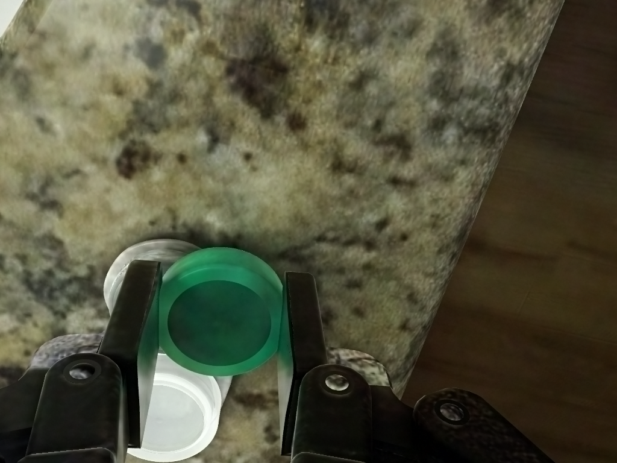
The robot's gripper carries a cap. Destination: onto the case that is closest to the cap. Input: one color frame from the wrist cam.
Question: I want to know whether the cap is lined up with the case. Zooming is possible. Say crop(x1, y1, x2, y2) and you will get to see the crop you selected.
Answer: crop(0, 113, 350, 463)
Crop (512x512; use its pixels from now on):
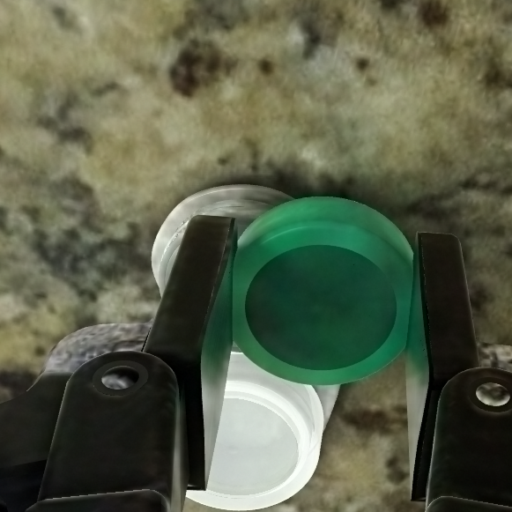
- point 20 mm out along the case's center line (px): (214, 362)
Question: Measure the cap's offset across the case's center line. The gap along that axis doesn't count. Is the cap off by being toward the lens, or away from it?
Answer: Toward the lens, 7 mm.
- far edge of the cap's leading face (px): (303, 352)
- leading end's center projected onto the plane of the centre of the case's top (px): (325, 272)
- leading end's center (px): (324, 278)
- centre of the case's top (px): (239, 288)
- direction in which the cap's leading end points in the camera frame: [-0.07, -0.44, 0.89]
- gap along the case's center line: 2 mm
